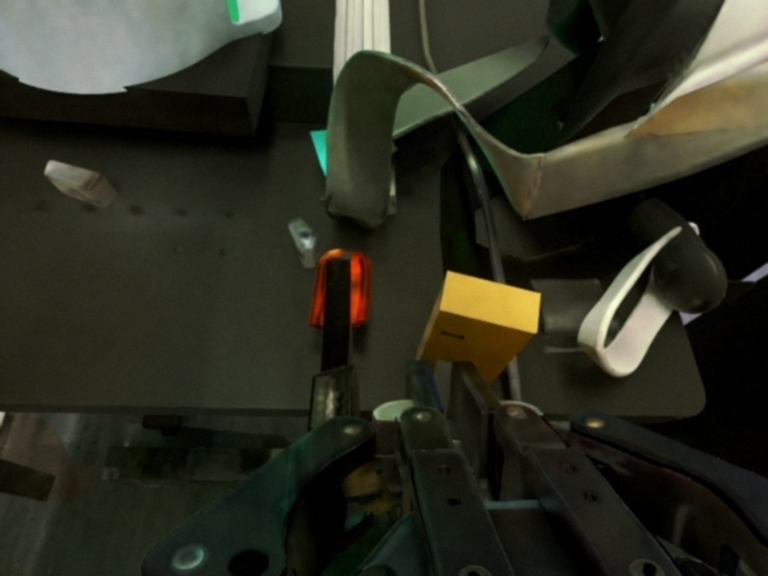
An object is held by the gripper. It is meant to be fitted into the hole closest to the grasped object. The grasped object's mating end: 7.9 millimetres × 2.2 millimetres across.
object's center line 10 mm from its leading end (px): (441, 388)
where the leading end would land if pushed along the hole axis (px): (453, 323)
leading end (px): (446, 361)
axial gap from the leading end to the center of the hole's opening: 16 mm
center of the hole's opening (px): (452, 335)
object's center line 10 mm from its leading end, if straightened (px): (441, 387)
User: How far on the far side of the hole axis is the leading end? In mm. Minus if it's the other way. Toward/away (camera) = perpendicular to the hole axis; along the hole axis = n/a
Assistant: -10
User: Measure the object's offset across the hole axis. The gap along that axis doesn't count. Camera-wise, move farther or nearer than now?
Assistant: Farther
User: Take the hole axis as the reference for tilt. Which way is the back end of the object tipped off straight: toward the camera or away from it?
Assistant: The back end is tipped away from the camera.
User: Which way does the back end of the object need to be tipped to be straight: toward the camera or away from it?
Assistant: The back end needs to be tipped toward the camera.
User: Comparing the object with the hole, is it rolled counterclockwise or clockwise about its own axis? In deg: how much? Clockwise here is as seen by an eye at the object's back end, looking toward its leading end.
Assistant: 2.2° clockwise
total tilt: 16.4°
